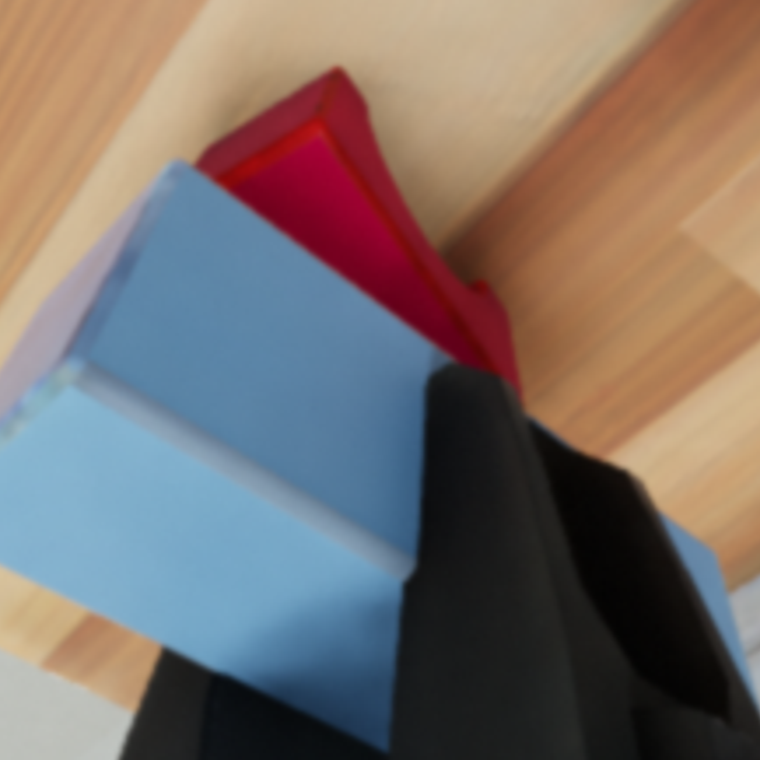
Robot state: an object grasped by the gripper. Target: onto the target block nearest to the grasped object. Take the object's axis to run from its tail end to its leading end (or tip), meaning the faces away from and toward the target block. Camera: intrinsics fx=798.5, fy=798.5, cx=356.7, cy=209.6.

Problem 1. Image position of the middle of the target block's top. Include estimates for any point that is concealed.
(347, 322)

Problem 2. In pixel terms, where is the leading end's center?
(404, 433)

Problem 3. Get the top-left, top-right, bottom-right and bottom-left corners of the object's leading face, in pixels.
(178, 147), (718, 548), (550, 619), (40, 301)

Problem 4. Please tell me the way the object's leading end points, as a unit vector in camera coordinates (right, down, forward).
[0.10, -0.58, 0.81]

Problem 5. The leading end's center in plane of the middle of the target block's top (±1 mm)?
no

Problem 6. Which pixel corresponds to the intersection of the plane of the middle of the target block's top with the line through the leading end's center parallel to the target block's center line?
(408, 323)

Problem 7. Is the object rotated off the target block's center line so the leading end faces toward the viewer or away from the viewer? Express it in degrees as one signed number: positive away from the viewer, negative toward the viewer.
-9

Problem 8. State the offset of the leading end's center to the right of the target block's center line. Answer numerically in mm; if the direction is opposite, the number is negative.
+9.3

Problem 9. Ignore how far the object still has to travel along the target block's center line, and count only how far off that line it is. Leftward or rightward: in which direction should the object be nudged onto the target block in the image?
Leftward

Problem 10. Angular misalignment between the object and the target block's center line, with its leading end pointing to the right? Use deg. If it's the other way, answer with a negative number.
0

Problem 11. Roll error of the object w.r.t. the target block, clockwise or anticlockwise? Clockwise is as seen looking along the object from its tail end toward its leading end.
anticlockwise

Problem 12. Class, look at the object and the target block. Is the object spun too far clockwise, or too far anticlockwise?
anticlockwise

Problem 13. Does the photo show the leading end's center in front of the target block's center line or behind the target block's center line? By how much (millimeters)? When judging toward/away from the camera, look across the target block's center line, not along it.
in front, 0.9 mm
